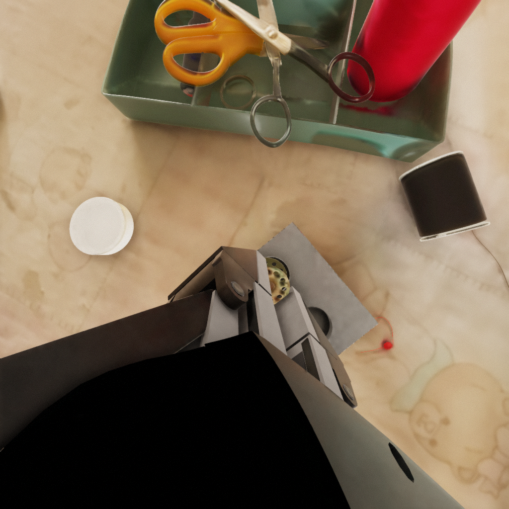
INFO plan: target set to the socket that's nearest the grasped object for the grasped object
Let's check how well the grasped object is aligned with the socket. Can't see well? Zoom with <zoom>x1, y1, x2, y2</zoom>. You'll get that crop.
<zoom>220, 220, 320, 320</zoom>
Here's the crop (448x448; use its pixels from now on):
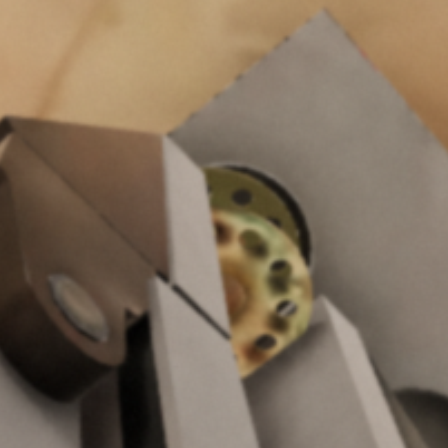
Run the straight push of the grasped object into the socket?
Not yet. Swing the grasped object's tail end 25° toward the top of the picture, pivoting on its leading end. Move the grasped object 2.0 mm right. Then slide it straight in.
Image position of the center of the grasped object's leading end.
[211, 249]
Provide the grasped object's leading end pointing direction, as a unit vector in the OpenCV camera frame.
[0.05, -0.36, 0.93]
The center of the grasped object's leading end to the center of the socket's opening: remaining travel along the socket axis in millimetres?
Can't tell exactly when looking along the axis: probably 6 to 20 mm. A look from the side would help.
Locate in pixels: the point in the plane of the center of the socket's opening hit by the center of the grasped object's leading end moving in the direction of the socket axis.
[214, 245]
